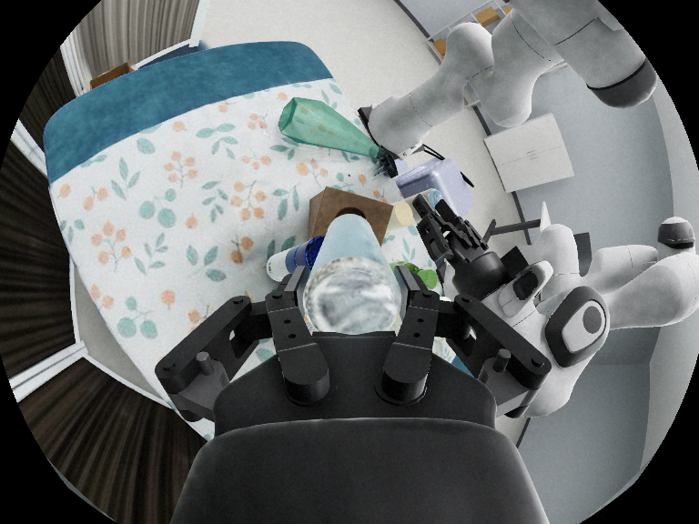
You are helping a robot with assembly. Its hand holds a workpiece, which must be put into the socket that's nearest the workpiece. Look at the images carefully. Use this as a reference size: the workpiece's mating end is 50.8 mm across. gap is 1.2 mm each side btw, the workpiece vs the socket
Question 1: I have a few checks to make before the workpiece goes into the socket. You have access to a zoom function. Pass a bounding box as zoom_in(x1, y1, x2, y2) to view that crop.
zoom_in(280, 170, 470, 360)
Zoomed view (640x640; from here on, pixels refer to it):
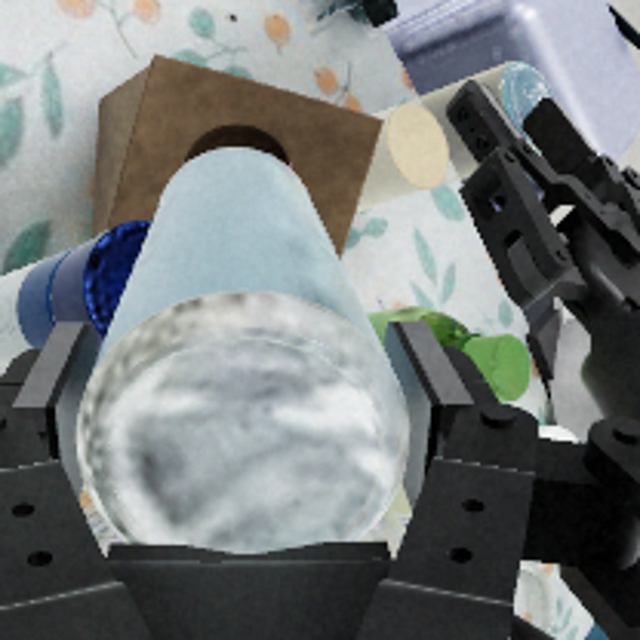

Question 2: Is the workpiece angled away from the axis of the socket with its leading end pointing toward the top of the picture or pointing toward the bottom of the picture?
Up
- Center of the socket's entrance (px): x=236, y=180
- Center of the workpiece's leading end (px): x=235, y=223
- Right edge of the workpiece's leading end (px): x=313, y=224
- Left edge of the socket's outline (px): x=179, y=180
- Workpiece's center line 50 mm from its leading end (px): x=237, y=271
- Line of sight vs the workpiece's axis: 15°

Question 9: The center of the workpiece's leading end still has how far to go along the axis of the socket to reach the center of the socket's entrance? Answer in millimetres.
Can't tell exactly from nearly end-on: about 99 to 139 mm. A look from the side would help.
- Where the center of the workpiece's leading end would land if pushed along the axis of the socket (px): x=235, y=179
